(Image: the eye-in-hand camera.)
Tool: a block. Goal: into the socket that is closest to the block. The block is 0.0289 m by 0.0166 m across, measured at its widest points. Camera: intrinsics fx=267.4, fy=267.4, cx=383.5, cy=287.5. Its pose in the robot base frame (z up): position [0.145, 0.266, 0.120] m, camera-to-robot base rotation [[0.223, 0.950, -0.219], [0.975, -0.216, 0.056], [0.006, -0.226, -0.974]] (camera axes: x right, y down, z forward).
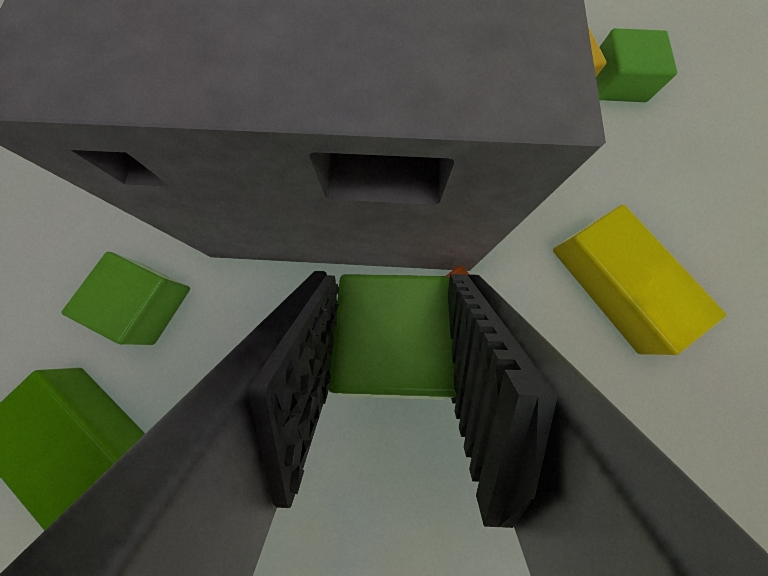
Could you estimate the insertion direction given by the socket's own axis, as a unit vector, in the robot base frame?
[-0.96, 0.28, 0.00]
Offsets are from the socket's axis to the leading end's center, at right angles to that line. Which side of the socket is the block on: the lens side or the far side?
the far side
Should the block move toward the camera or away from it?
toward
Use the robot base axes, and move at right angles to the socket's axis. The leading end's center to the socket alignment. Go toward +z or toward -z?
+z
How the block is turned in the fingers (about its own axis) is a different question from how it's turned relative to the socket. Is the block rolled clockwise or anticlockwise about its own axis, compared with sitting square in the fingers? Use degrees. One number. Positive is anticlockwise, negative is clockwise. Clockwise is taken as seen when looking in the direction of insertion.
0
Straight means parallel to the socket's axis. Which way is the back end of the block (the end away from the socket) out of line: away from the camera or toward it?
Toward it
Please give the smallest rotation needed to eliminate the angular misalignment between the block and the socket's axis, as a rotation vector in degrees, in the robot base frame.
[3, 11, -1]
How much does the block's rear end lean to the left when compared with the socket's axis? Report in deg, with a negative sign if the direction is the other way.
-1
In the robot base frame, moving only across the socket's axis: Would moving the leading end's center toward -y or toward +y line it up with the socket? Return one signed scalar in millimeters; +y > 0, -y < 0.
-5
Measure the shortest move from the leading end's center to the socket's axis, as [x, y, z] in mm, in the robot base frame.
[-1.4, -4.7, 19.2]
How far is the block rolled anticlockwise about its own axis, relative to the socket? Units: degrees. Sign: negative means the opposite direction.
1
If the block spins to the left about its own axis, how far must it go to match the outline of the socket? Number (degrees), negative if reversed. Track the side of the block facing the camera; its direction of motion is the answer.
-1
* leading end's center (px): (394, 286)
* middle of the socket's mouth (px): (381, 181)
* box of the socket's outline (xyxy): [307, 152, 455, 204]
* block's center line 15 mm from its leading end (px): (394, 339)
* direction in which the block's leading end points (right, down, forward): [0.03, -0.91, 0.42]
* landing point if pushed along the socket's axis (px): (398, 222)
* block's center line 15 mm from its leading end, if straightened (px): (392, 340)
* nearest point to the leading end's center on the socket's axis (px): (376, 264)
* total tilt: 12 degrees
